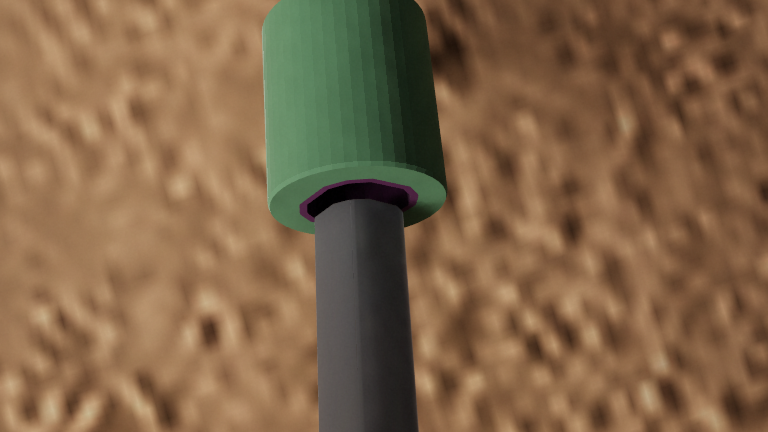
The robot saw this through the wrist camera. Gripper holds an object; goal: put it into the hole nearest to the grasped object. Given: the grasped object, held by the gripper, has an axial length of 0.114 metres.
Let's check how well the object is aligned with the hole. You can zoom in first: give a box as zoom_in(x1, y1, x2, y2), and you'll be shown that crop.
zoom_in(160, 32, 560, 432)
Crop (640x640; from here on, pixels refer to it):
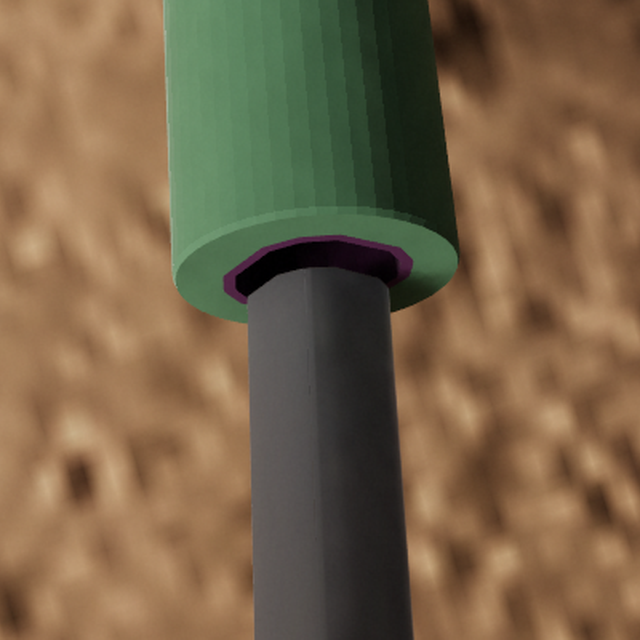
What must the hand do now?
Swing the object's rear end 3° away from the camera, pivoting on its leading end. Move the object 3.1 mm toward the camera. Then push it straight in.
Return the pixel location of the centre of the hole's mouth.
(317, 276)
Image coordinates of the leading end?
(317, 299)
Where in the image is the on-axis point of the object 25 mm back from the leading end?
(331, 585)
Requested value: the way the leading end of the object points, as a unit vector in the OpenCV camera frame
[-0.06, -0.91, 0.42]
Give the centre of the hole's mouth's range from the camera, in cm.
10.8 cm
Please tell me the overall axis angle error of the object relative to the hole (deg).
3°
